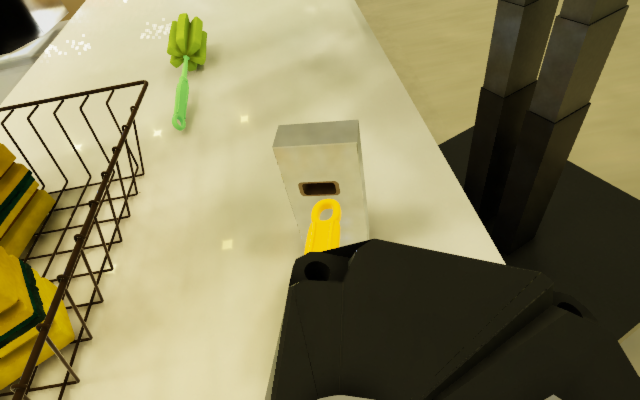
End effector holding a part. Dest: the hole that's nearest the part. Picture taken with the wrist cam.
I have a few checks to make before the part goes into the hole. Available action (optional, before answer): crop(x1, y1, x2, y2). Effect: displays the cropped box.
crop(270, 140, 420, 290)
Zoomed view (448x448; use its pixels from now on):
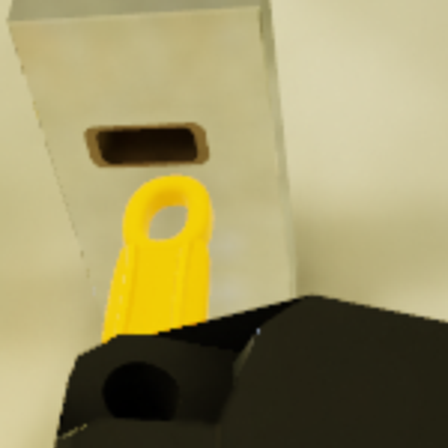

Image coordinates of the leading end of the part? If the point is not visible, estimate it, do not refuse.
(173, 183)

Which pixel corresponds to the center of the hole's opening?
(147, 146)

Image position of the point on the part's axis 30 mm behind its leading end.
(159, 288)

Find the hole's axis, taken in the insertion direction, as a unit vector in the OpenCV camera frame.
[0.10, -0.74, 0.67]

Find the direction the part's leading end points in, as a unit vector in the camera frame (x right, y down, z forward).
[0.10, -0.66, 0.75]

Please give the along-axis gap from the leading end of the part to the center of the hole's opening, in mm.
22.4 mm

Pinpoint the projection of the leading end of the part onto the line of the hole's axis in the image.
(136, 220)

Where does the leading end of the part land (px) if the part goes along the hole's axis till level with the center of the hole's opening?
(181, 108)

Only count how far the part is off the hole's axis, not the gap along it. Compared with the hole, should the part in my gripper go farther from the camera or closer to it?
It should go farther from the camera.

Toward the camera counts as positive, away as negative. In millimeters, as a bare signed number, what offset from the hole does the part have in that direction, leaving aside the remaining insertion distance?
13.4

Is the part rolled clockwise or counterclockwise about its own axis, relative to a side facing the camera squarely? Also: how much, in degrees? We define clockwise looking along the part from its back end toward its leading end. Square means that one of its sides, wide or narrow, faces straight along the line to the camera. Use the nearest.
counterclockwise, 17°

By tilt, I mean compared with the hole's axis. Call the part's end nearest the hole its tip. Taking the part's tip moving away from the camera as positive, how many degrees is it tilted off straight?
7°

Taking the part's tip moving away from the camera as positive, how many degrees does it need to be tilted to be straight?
-7°
